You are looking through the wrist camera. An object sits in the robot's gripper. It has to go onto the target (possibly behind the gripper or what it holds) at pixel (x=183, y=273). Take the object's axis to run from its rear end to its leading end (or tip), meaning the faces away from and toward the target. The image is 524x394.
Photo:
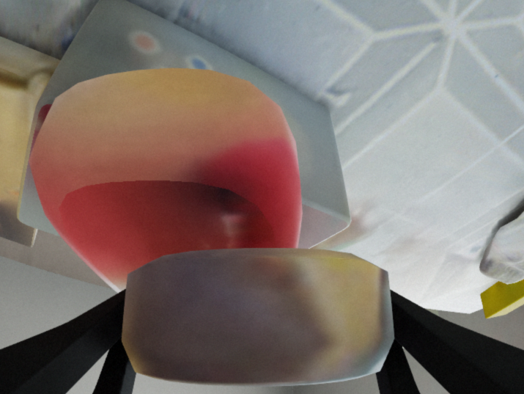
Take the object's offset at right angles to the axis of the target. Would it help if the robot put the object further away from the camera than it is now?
Yes
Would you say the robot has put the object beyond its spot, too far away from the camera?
No
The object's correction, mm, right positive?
-27.0 mm
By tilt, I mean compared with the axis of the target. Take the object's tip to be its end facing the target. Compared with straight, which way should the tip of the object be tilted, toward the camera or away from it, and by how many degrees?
Away from the camera, 7°
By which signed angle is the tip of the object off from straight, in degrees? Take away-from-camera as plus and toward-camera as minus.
-7°
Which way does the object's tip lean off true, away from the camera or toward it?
Toward
